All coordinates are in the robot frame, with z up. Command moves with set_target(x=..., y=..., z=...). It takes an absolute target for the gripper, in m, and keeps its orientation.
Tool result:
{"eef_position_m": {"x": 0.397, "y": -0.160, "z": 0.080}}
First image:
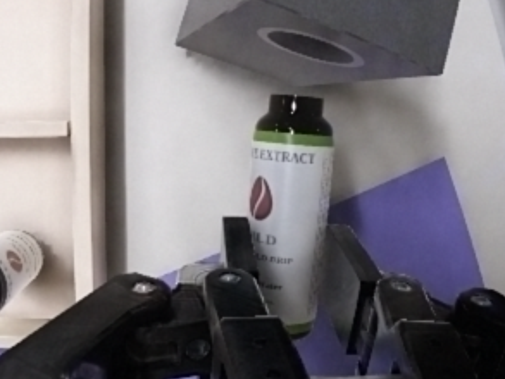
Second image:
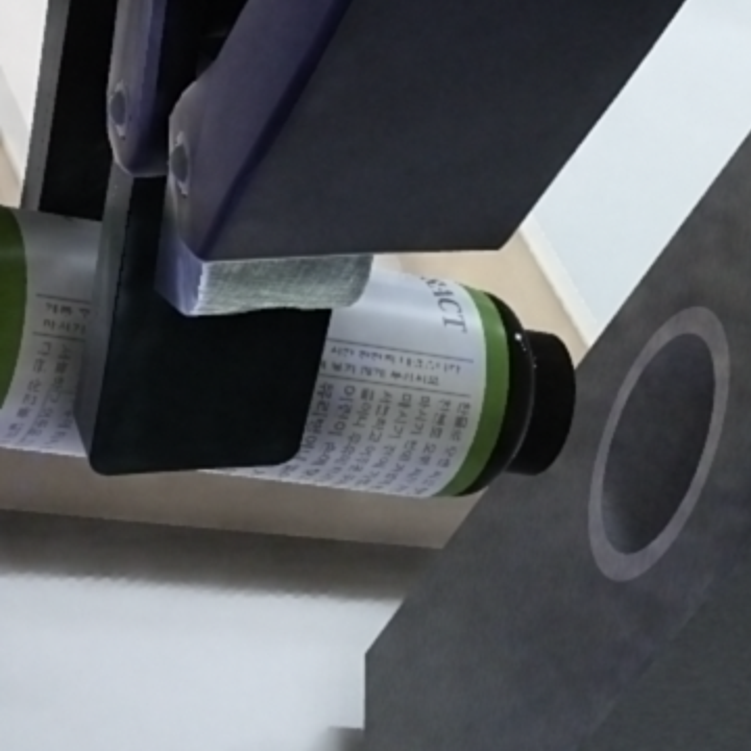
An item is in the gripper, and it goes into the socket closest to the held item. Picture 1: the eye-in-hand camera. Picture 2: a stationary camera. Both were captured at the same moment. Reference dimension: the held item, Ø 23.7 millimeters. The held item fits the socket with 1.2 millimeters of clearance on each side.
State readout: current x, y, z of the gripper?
{"x": 0.397, "y": -0.160, "z": 0.080}

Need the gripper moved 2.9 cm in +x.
set_target(x=0.426, y=-0.160, z=0.080)
